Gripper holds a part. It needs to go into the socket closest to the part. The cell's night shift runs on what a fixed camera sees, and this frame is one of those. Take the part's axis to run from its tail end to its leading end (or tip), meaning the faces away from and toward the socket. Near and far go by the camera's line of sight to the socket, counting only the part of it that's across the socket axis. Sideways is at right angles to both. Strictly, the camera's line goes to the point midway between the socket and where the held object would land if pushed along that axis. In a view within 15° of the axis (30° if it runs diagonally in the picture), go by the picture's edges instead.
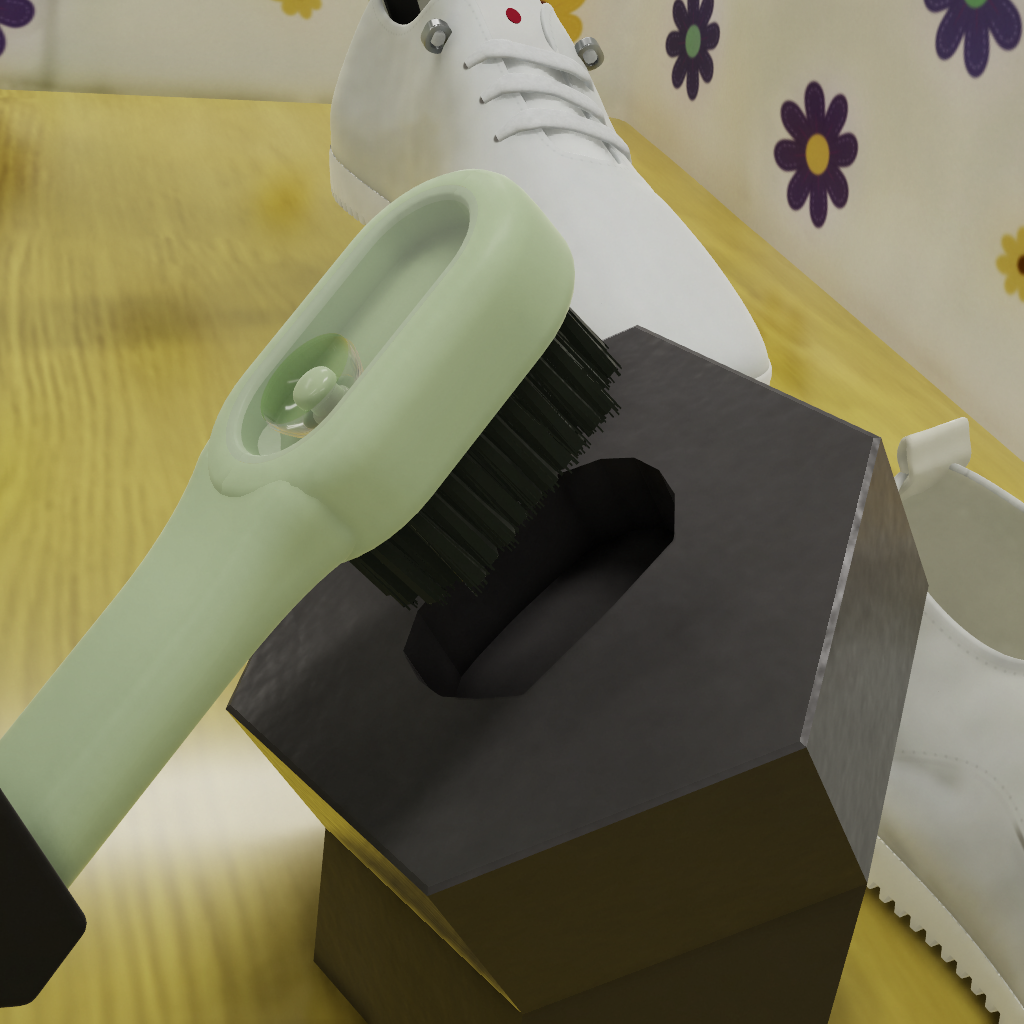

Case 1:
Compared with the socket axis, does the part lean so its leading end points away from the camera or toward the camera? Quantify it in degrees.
Toward, 5.1°

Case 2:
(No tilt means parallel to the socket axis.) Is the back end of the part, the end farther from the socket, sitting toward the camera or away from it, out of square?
Away from it

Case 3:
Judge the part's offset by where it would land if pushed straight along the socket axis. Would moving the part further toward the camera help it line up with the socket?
No

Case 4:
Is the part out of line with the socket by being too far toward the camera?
Yes

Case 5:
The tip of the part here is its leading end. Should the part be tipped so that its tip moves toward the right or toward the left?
Its tip should move toward the left.

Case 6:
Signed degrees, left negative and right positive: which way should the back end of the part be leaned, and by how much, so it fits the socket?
+12.9°
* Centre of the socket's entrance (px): (543, 574)
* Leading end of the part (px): (506, 477)
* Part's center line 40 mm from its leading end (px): (353, 324)
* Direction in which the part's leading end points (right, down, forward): [0.58, 0.56, 0.59]
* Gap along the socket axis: 28 mm
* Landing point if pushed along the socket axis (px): (563, 580)
